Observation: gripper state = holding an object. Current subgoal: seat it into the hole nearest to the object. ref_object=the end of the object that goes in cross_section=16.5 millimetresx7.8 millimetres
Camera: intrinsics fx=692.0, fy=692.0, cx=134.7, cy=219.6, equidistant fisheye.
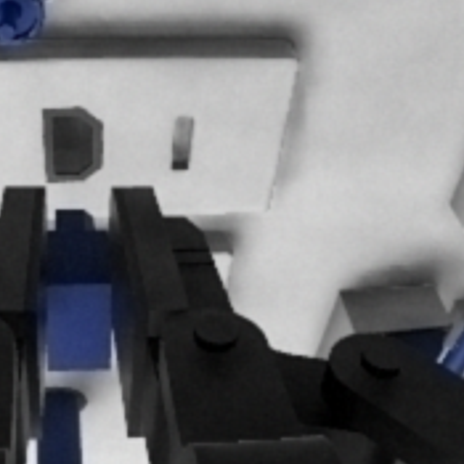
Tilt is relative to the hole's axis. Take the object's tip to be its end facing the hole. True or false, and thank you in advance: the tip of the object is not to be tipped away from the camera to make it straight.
True

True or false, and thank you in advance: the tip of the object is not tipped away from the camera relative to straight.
False

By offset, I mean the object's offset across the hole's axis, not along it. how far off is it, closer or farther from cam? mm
closer, 3.8 mm

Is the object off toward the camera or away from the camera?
toward the camera
